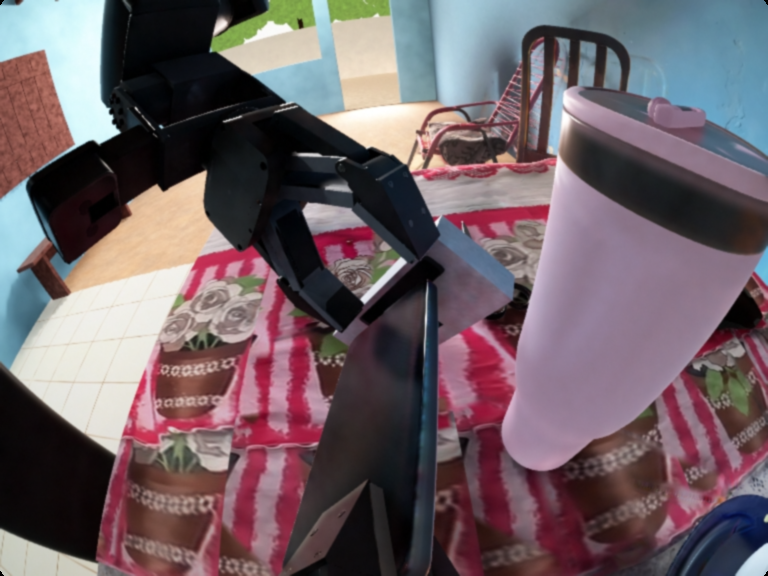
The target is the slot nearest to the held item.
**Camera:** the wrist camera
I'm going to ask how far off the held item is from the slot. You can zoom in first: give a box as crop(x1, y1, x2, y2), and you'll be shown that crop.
crop(170, 210, 470, 510)
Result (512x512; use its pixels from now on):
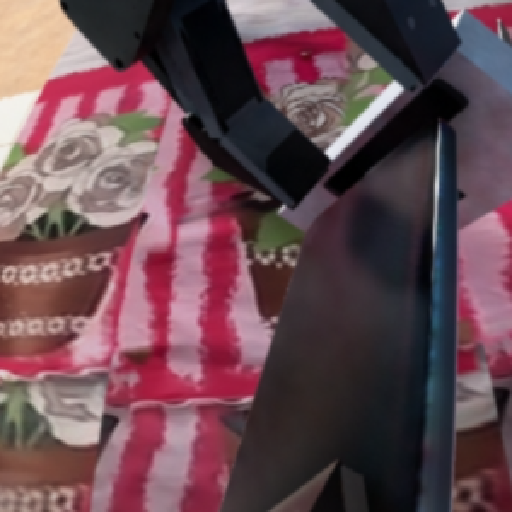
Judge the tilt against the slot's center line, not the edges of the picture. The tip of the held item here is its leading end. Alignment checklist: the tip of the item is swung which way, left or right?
left
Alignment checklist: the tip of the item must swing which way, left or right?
right
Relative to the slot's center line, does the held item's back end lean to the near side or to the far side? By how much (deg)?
near side, 17 degrees
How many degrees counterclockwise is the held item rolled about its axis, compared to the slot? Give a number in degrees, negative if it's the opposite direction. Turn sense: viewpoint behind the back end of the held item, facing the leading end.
-7
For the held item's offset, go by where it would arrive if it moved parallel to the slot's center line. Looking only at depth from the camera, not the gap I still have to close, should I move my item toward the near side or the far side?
Toward the near side.
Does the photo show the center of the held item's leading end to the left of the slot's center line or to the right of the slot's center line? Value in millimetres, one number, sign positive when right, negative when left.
0.7
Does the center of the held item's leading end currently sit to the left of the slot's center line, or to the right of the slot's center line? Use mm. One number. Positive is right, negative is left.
0.7
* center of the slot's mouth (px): (387, 150)
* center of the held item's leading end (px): (376, 177)
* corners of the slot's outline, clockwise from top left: (325, 183), (433, 81), (467, 107), (352, 202)
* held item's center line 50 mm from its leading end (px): (358, 270)
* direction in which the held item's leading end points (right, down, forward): [0.13, -0.51, 0.85]
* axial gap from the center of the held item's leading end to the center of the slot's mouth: 12.5 mm
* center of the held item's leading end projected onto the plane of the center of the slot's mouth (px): (387, 154)
